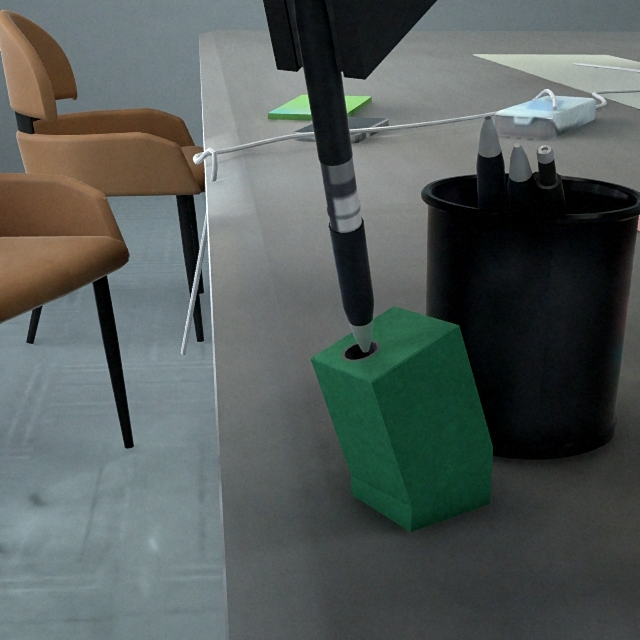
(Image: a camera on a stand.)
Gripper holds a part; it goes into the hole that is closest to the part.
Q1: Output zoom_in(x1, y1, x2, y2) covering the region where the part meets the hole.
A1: zoom_in(280, 280, 430, 430)
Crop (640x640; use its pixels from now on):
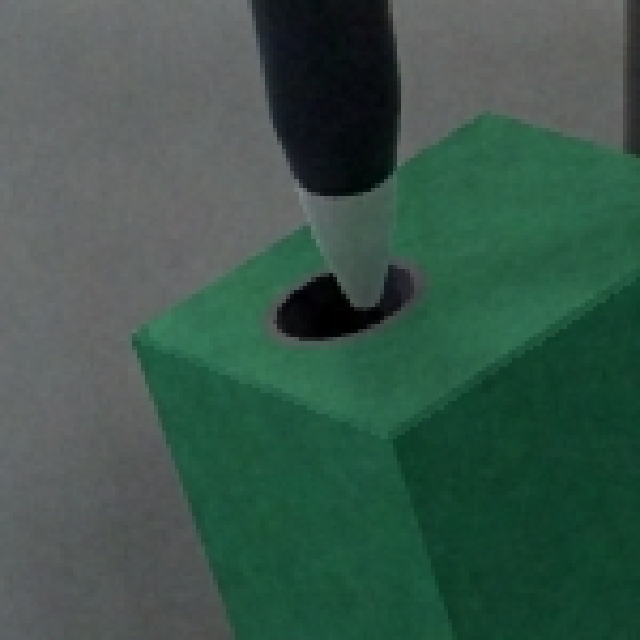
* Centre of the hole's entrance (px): (344, 301)
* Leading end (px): (365, 298)
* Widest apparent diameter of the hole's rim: 147 px
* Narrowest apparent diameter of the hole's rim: 65 px
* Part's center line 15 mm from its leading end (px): (342, 153)
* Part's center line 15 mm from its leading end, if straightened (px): (312, 134)
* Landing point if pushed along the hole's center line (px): (372, 320)
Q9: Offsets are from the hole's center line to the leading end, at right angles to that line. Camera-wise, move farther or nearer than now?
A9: Farther
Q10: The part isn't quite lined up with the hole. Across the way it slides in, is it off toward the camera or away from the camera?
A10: toward
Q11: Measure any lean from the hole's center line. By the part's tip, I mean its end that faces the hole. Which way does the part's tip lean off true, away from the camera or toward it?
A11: Away
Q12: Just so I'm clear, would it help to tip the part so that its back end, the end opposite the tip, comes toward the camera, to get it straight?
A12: No
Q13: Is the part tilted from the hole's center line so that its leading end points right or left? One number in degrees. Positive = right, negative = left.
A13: -6.8
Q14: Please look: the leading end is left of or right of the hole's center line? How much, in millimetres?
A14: 2 mm right
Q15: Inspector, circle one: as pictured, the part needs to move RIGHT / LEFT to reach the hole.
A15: Left
